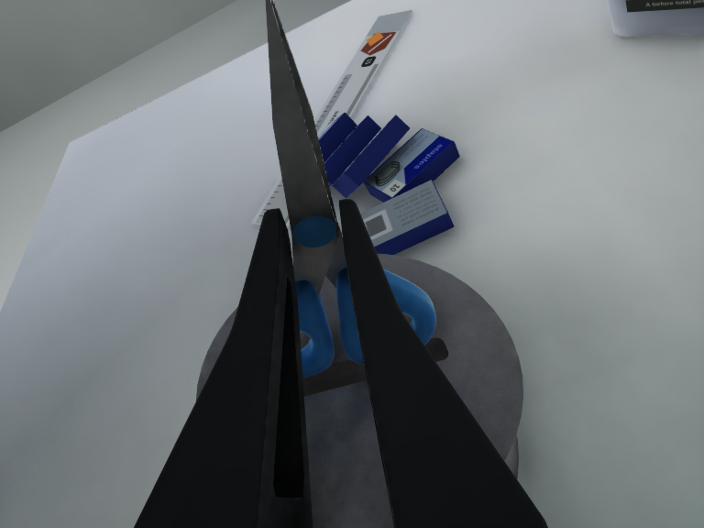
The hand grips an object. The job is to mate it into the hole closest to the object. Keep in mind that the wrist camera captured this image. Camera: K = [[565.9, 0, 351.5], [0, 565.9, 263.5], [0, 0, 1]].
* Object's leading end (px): (342,362)
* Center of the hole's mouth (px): (355,370)
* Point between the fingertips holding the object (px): (312,215)
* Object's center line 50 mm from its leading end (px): (325,280)
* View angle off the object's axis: 26°
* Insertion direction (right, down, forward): [0.09, 0.67, 0.74]
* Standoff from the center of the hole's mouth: 2 mm
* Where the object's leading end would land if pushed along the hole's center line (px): (342,364)

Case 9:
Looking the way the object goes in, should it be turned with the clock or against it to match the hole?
Against it

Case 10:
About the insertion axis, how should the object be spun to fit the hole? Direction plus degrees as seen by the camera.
CCW 5°

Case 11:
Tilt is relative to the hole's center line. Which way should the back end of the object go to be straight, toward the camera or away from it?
Away from the camera, by 7°.

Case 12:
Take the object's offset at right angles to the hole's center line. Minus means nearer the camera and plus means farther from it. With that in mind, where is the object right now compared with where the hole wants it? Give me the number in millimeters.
+3 mm

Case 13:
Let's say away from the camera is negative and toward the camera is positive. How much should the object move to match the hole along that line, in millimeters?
+3 mm
